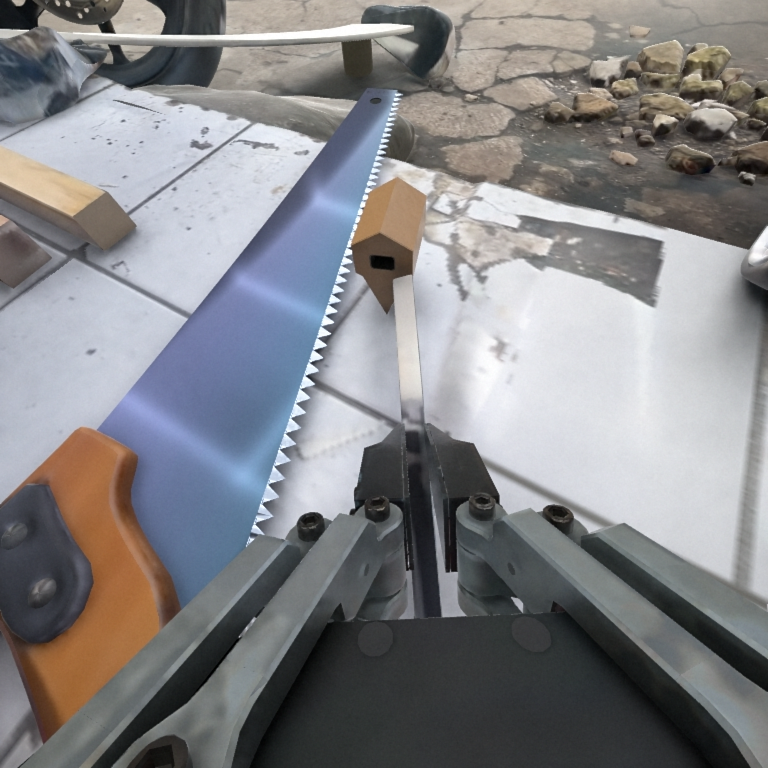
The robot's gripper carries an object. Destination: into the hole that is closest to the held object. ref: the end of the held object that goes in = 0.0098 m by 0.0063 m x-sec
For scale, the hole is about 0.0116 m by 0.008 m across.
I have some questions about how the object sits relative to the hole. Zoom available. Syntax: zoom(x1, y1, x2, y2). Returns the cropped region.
zoom(350, 220, 480, 350)
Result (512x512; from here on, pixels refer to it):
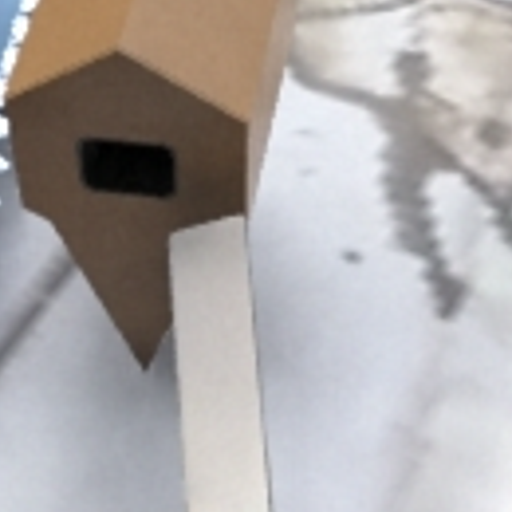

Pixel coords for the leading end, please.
[209, 237]

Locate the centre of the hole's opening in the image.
[127, 168]

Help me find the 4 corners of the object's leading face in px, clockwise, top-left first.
[165, 227], [245, 213], [252, 246], [175, 260]

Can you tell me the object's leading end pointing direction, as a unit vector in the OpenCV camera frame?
[-0.04, -0.92, 0.39]

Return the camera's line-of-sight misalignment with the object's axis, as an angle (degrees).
50

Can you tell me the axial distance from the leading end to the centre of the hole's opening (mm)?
5.0

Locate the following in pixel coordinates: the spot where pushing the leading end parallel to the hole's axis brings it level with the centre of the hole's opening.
[216, 207]

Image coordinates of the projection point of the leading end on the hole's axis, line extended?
[119, 197]

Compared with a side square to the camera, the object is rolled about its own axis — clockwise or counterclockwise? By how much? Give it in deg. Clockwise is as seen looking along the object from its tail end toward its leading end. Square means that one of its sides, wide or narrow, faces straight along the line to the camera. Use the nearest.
6° counterclockwise

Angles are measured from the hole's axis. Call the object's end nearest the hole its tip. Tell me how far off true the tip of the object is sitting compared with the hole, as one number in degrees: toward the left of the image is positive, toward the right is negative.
15°

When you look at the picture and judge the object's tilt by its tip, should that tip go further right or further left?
The tip should go further right.

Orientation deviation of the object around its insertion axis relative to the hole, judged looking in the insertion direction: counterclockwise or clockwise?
counterclockwise

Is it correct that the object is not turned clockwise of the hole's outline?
Yes

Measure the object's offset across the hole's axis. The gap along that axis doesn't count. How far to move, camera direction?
2.1 mm toward the camera.
